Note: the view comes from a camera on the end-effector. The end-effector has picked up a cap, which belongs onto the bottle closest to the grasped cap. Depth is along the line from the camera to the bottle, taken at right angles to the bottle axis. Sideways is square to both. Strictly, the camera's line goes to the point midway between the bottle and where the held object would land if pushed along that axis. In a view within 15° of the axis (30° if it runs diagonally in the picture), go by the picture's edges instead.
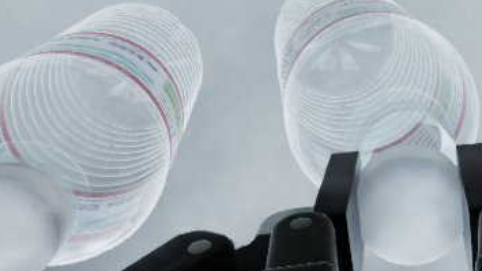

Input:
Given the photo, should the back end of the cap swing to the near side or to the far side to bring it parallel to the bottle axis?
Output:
Far side
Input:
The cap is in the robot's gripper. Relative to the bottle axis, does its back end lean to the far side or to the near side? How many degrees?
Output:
Near side, 11°
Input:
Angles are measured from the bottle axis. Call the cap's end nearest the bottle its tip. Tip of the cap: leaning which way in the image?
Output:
Right
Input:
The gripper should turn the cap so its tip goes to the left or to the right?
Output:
So the tip goes to the left.
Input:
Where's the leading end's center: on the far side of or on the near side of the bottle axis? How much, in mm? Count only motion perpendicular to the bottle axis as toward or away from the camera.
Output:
Far side, 4.0 mm
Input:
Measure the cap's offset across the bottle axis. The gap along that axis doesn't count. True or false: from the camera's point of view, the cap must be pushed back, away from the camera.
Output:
False
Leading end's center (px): (410, 197)
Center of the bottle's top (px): (405, 152)
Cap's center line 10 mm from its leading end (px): (410, 211)
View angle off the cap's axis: 19°
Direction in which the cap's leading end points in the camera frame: [0.03, -0.19, 0.98]
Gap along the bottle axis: 16.1 mm
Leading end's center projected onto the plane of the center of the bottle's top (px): (397, 172)
